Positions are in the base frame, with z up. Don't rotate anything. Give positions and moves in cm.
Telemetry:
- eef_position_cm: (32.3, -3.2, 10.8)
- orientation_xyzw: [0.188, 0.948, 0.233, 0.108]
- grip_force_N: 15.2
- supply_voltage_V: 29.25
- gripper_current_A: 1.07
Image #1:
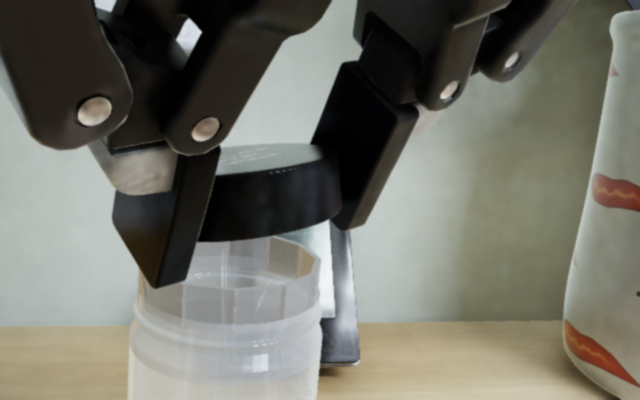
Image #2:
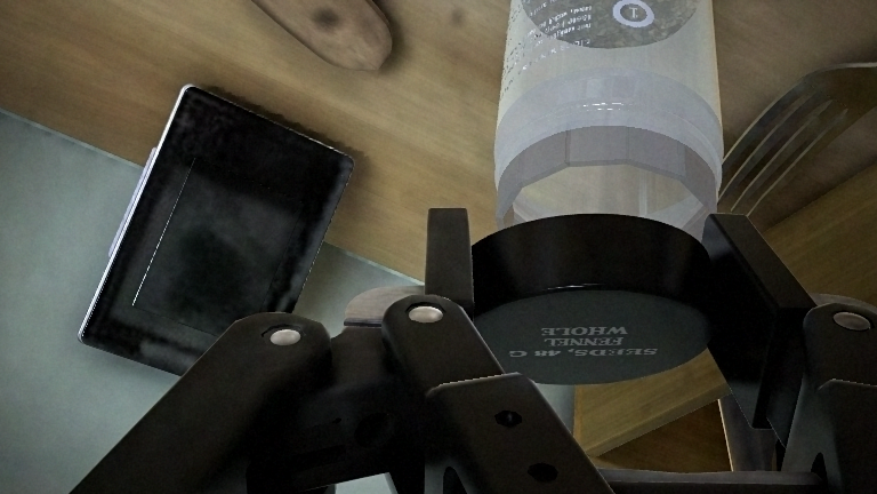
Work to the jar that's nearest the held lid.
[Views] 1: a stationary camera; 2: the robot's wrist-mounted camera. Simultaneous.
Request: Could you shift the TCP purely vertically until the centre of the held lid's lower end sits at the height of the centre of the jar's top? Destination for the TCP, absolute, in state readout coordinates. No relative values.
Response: (32.3, -3.2, 9.9)
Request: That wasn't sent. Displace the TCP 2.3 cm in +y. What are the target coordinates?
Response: (32.3, -0.9, 10.8)
